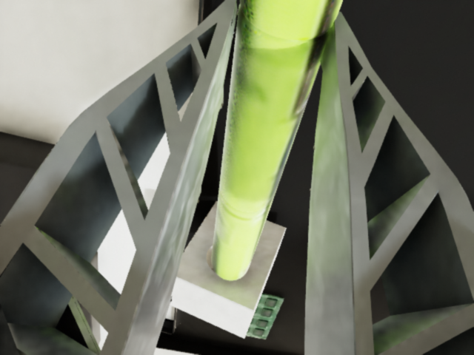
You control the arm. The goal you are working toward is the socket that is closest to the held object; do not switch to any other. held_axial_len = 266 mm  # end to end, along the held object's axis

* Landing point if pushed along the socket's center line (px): (228, 269)
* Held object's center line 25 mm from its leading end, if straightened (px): (238, 229)
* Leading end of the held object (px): (230, 262)

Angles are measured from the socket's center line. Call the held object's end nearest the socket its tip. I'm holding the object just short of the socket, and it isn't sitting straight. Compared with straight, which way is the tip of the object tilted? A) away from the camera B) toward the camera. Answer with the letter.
A

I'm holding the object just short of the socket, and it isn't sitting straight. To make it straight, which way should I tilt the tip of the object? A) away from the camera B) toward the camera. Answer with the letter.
B

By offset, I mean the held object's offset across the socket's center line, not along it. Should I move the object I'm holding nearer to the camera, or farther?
I should move it farther.

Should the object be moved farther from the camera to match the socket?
Yes
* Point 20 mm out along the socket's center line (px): (232, 233)
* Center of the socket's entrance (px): (226, 258)
